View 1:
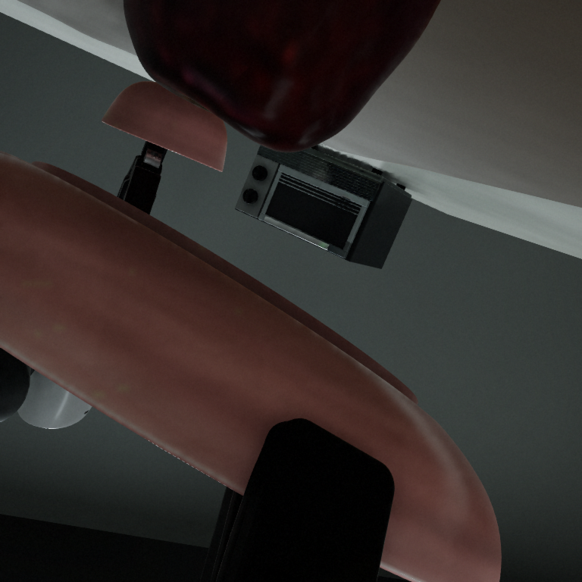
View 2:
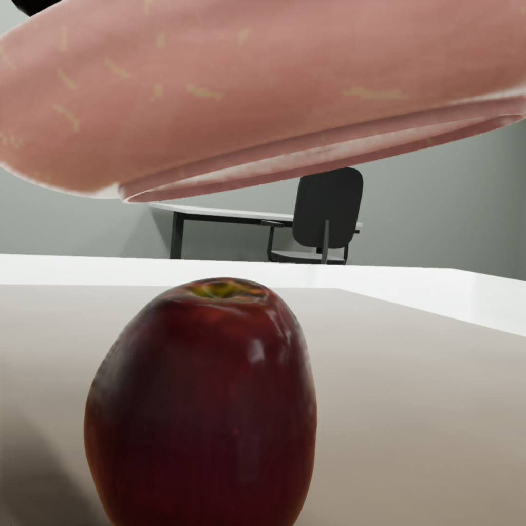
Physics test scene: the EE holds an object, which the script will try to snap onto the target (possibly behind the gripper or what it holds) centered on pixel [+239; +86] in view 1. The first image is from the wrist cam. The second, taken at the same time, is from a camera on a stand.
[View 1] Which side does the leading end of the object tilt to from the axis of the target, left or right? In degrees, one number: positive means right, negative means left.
10

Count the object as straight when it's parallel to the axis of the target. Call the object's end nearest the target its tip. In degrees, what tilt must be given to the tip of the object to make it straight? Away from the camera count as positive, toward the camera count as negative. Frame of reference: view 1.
-14°

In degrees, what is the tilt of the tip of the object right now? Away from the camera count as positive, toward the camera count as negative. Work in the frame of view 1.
+14°

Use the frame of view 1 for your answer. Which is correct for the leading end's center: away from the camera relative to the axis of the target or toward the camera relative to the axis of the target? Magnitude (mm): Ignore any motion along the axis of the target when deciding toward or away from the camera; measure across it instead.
away, 17.9 mm

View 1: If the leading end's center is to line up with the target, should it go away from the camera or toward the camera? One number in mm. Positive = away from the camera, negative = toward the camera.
-17.9

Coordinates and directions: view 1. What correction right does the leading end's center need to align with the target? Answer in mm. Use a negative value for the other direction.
-16.8
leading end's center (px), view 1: [227, 288]
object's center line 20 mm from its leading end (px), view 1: [189, 349]
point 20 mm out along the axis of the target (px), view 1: [209, 163]
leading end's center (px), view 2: [319, 164]
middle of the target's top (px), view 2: [225, 317]
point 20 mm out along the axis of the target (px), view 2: [231, 255]
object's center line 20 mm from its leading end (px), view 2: [306, 99]
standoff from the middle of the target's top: 50.8 mm
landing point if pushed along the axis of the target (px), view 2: [302, 325]
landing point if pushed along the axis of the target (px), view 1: [297, 119]

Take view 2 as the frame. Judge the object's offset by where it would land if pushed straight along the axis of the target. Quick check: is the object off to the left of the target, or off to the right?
It's off to the right.
